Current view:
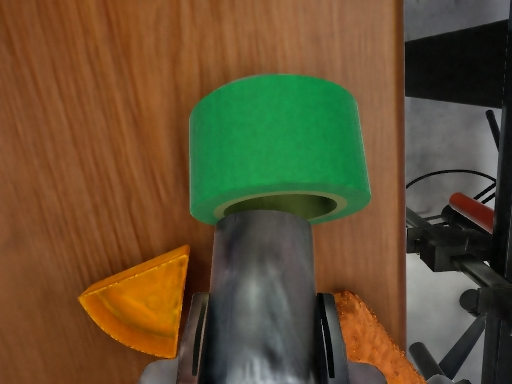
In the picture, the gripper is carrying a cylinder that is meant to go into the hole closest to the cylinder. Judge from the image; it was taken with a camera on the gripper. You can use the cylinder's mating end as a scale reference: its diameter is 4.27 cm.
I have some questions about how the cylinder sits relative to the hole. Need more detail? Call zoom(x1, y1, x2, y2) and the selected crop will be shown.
zoom(110, 74, 420, 384)
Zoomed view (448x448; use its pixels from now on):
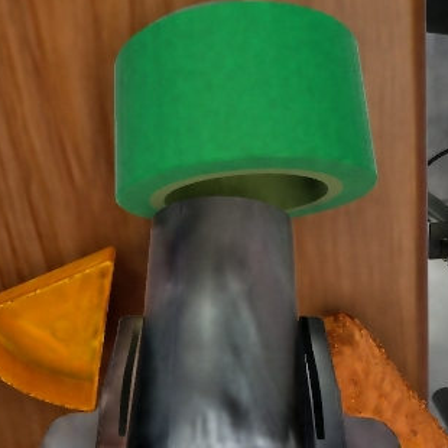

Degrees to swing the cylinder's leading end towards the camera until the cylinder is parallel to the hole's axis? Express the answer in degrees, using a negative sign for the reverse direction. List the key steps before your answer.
If it were straight, the cylinder would be seen about 79° from end-on
It's seen about 68° from end-on
Its back end leans 79 - 68 = 11° nearer to the camera, so its leading end points further from the camera
=> 11

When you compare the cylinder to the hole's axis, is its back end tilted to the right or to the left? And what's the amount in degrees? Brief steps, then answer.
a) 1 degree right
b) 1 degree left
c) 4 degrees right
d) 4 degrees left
Leading end at [222, 226]
50 mm back along its center line: [219, 404]
If it were straight, that would be at [233, 404]
The difference has a component of 13.3 px to the left
At about 3.72 px/mm, that's 13.3 / 3.72 = 3.6 mm
Its back end leans asin(3.6 / 50) = 4° that way, so its leading end points to the right
=> d

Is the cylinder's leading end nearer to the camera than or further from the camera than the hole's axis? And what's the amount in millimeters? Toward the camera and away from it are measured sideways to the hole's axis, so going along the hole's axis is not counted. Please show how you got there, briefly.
Leading end at [222, 226], hole at [245, 197]
Gap along the axis ≈ 5.6 mm
Pushed straight in, it lands at [220, 208]
Its miss has a component of 8.8 px further from the camera
Scale that way ≈ 0.8 px/mm
Offset = 8.8 / 0.8 = 11.0 mm
=> Further, 11.0 mm
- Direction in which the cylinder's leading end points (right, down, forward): [0.03, -0.88, 0.47]
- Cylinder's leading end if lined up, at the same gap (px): [247, 216]
